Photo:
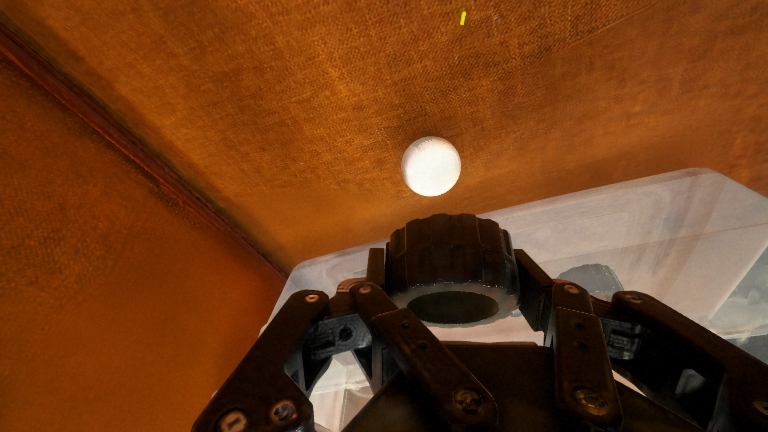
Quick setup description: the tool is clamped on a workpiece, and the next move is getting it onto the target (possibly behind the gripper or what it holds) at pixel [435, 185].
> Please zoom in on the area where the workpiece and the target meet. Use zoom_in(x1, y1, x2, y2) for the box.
zoom_in(340, 120, 550, 330)
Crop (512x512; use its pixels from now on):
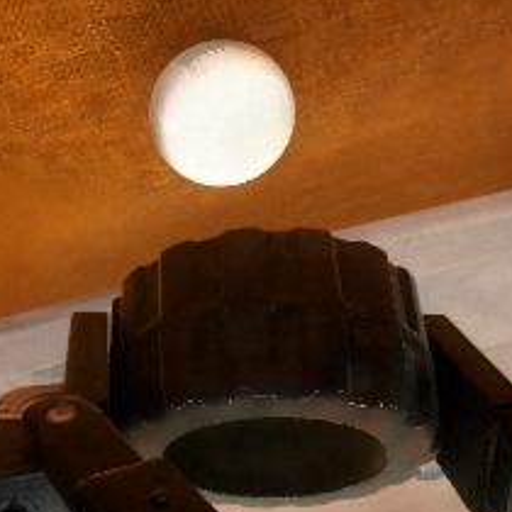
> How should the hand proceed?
Tilt the workpiece's tail end 8.4° right and 5.3° towards the camera, pivoting on its leading end. Move the workpiece 3 mm right and 3 mm towards the camera. Then push it straight on.
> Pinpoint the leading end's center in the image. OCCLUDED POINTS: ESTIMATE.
(260, 311)
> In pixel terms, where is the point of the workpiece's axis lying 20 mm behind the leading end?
(267, 402)
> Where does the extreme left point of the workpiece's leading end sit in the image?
(117, 327)
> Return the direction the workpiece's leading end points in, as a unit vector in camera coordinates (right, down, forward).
[0.05, -0.81, 0.59]
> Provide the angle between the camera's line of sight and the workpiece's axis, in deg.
59.5°
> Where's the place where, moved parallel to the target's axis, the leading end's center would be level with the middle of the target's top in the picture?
(225, 173)
